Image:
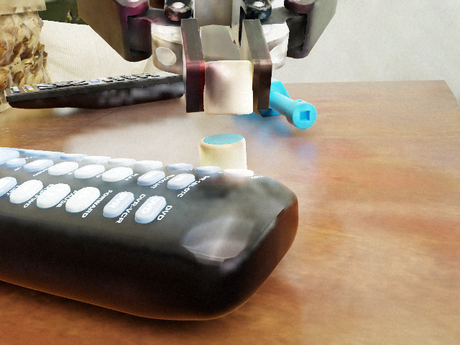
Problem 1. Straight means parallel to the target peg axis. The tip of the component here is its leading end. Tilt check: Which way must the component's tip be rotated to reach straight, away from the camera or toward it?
The tip must be rotated 10° away from the camera.

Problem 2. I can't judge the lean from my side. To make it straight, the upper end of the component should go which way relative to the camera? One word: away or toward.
toward

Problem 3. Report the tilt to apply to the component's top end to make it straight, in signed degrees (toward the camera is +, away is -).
+10°

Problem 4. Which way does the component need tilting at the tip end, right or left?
Right

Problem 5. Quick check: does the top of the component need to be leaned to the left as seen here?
Yes.

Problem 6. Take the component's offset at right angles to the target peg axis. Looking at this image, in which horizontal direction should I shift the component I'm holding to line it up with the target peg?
To the left.

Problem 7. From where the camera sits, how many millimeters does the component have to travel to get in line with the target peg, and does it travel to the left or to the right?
3.4 mm, to the left

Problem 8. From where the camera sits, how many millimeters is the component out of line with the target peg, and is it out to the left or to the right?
3.4 mm, to the right
